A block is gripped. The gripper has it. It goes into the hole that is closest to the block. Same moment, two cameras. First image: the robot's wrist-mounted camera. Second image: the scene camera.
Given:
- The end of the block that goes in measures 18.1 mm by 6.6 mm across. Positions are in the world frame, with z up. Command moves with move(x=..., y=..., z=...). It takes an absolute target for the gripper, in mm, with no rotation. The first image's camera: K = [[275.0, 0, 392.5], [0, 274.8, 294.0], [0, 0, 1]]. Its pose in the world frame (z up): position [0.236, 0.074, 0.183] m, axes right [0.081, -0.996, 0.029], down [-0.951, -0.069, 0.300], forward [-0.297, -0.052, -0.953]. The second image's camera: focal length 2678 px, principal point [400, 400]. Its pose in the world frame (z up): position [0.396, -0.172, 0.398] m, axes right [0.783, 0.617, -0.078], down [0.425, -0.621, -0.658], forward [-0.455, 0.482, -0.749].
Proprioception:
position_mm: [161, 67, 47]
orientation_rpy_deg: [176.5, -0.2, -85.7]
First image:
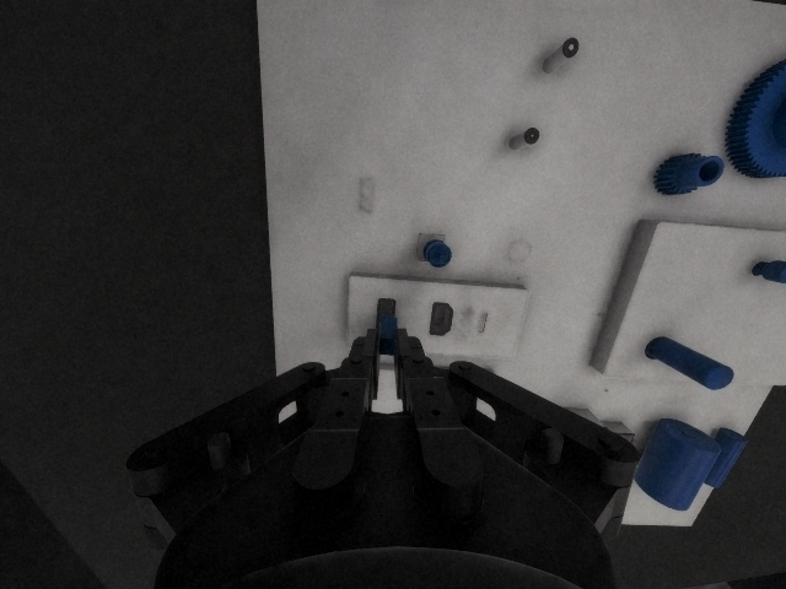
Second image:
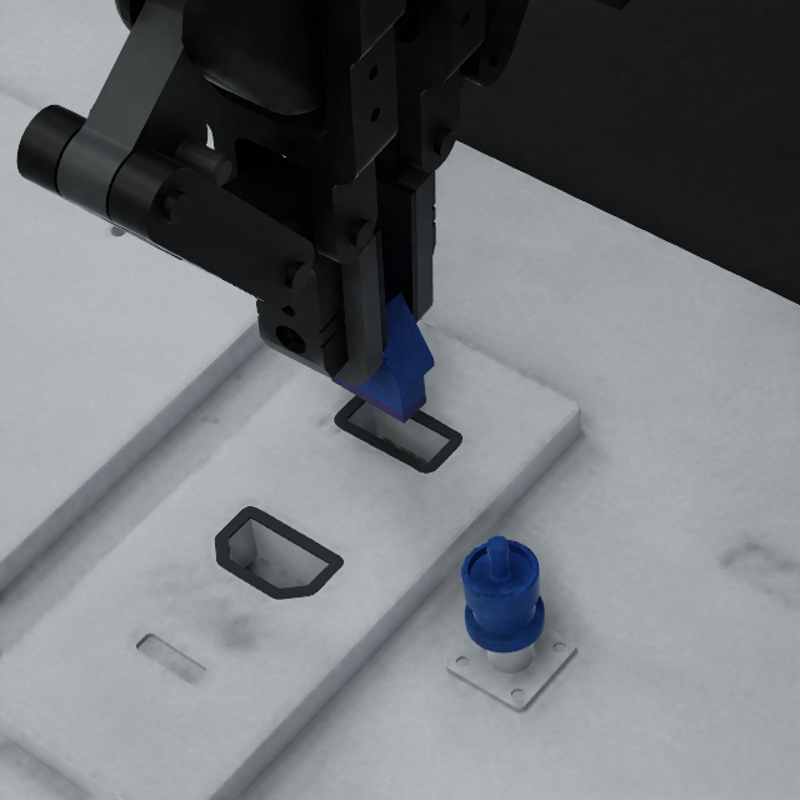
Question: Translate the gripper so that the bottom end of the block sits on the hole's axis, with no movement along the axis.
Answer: move(x=164, y=68, z=47)

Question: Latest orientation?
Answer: [176.5, -0.2, -85.7]
